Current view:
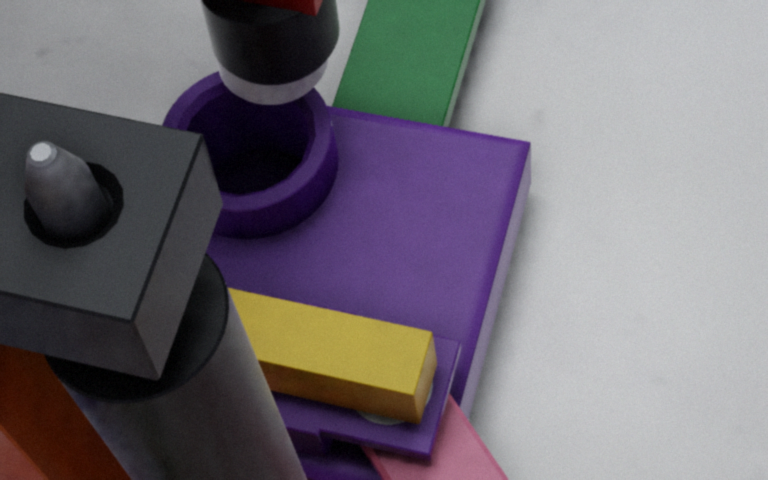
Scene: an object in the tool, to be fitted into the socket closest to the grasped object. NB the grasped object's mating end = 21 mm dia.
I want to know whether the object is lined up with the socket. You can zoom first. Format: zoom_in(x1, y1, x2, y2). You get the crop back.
zoom_in(150, 0, 460, 310)
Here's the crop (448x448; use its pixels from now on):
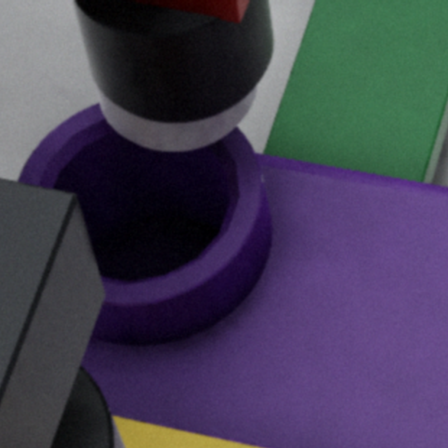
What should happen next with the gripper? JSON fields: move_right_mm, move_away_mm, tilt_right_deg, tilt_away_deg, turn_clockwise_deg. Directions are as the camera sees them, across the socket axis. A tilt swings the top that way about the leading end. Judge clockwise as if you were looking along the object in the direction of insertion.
{"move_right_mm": -9.3, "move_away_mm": -7.2, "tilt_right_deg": -3, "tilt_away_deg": -3, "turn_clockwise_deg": 0}
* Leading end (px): (180, 96)
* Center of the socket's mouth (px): (137, 195)
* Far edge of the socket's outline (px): (114, 118)
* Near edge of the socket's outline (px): (160, 276)
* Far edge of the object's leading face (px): (162, 41)
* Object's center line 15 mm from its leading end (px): (164, 20)
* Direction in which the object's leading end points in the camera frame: [0.07, 0.54, 0.84]
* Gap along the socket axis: 8.7 mm
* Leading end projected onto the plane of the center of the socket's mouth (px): (190, 134)
